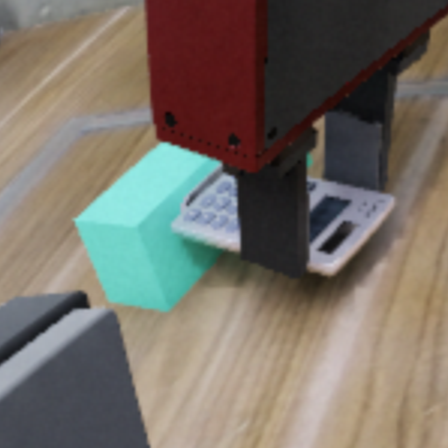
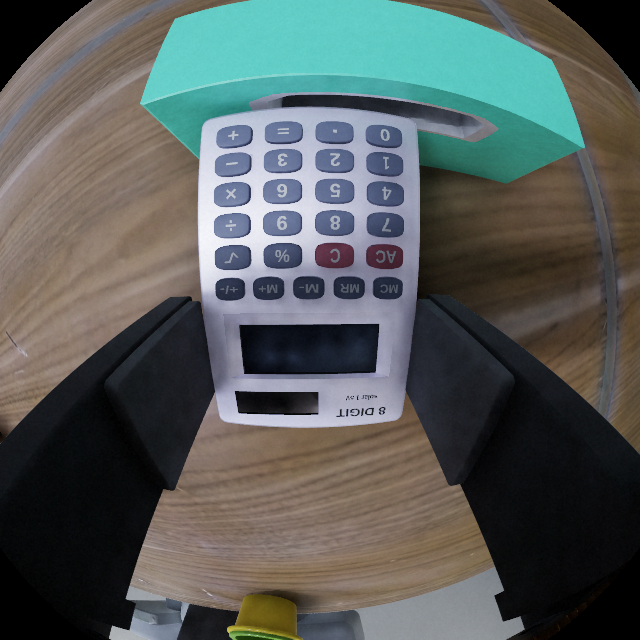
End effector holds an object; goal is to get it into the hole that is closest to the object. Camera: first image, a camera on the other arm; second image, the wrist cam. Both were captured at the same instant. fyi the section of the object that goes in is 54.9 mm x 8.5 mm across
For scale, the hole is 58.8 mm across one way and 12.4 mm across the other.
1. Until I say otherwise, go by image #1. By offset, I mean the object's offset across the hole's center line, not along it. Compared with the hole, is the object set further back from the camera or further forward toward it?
Further forward
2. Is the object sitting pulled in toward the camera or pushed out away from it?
Pulled in toward the camera, 16 mm.
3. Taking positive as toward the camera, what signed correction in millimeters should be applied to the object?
-16 mm
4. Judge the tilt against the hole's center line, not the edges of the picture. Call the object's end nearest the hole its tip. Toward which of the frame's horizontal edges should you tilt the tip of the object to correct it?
Toward the bottom edge
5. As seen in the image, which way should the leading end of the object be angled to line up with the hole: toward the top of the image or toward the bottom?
bottom
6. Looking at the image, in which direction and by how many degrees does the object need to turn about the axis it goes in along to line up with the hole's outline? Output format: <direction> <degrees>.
counterclockwise 2
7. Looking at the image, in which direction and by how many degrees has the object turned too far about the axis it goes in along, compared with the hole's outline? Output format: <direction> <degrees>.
clockwise 2
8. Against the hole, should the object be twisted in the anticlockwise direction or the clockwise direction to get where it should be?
anticlockwise
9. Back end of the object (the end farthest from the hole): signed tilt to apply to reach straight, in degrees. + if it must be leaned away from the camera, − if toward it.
-5°
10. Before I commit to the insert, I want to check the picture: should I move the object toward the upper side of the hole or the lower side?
Move it toward the upper side in the picture.
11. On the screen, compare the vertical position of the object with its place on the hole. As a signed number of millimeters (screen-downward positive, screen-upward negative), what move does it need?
-10 mm
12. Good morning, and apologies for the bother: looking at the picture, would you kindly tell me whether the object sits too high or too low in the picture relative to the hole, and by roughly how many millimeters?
Too low, by 10 mm
